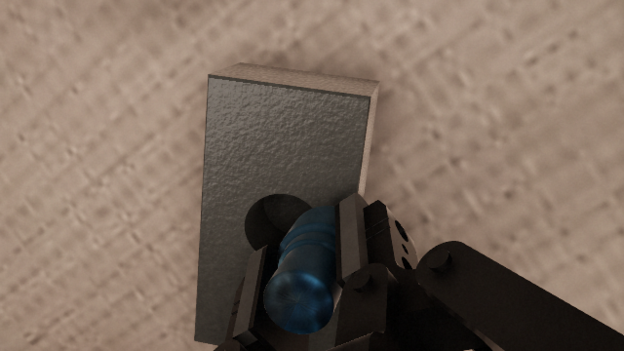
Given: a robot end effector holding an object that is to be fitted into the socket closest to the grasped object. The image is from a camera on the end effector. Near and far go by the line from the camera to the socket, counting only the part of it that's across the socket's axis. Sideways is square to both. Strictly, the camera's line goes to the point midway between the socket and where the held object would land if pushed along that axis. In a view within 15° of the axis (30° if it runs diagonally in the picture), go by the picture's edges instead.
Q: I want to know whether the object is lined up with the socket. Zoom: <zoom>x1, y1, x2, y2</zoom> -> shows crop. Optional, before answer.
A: <zoom>160, 51, 460, 351</zoom>
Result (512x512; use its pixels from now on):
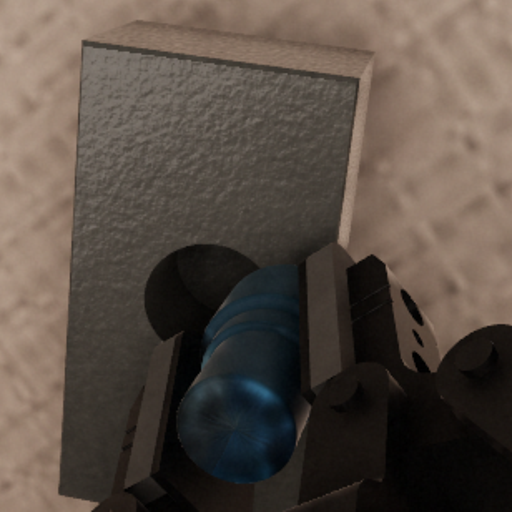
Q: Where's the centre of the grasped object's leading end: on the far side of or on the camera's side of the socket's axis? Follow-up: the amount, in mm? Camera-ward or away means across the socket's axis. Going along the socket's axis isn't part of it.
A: 9 mm to the camera's side
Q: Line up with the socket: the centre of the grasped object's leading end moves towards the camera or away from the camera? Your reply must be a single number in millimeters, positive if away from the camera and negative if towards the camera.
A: 9
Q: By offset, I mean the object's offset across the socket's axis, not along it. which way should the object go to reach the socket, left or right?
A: left
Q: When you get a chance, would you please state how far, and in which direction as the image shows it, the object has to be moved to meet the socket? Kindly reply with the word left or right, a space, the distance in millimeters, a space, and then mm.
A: left 15 mm
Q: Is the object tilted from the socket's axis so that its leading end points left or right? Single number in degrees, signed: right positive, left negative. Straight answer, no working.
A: 1
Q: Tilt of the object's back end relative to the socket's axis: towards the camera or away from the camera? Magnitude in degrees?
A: 1° towards
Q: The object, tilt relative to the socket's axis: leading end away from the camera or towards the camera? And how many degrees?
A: 1° away
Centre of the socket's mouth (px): (209, 304)
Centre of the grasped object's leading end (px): (290, 325)
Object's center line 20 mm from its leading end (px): (270, 370)
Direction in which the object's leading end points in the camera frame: [0.19, -0.26, 0.95]
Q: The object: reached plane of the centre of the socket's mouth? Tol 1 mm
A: No
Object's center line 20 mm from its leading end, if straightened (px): (272, 373)
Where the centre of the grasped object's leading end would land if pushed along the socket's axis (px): (300, 302)
